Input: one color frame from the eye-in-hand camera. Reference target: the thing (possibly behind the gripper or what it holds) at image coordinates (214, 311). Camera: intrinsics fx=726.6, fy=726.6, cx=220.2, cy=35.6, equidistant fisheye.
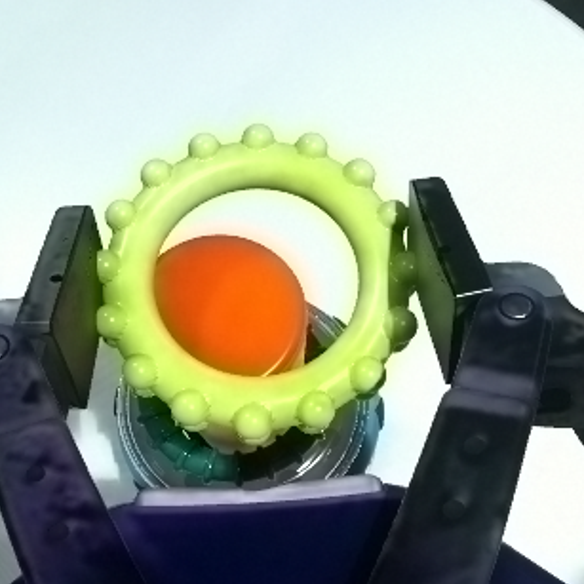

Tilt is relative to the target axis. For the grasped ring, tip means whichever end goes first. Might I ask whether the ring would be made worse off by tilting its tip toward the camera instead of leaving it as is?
No
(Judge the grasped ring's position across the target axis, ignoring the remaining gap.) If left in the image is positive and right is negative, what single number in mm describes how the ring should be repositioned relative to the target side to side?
+10.0 mm
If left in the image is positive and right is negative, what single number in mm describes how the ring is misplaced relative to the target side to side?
-10.0 mm
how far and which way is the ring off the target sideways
10.0 mm right
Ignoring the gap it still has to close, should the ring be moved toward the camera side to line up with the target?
Yes
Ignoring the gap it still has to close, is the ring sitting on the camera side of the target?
No
